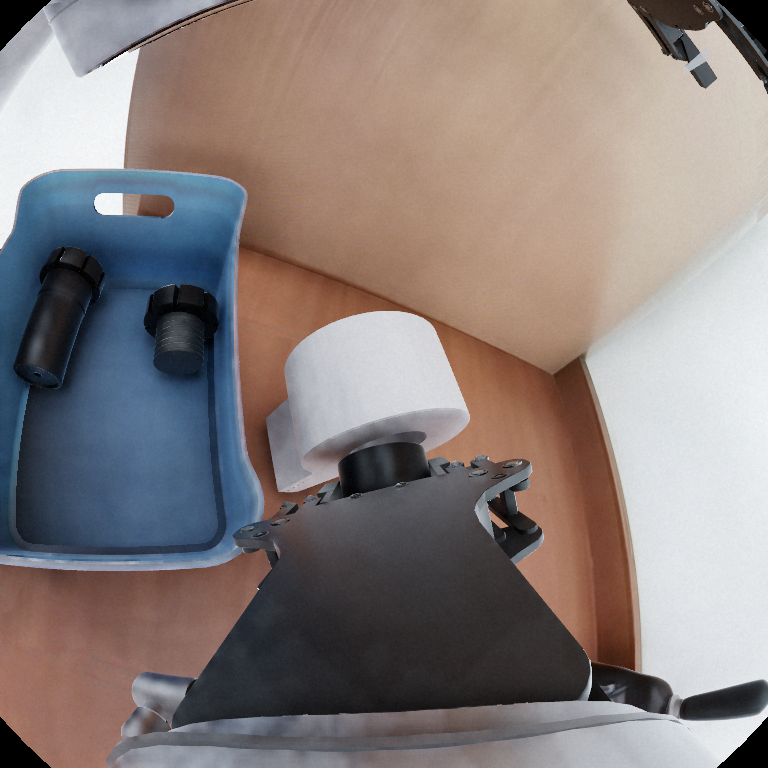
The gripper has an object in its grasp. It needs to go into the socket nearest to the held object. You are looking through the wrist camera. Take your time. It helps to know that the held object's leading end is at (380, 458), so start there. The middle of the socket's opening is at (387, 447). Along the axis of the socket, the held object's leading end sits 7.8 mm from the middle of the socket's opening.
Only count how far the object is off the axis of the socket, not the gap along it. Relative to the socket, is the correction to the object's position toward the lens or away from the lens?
Away from the lens
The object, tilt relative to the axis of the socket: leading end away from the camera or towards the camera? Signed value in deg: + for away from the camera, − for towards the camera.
4
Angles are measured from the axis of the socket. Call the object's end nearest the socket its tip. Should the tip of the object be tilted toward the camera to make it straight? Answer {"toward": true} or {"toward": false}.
{"toward": true}
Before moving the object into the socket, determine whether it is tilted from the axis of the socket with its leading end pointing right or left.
right
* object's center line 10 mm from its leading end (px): (385, 477)
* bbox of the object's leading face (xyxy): [337, 441, 424, 472]
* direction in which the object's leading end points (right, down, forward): [-0.20, -0.85, 0.48]
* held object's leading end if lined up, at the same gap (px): (391, 461)
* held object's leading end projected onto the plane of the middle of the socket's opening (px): (376, 443)
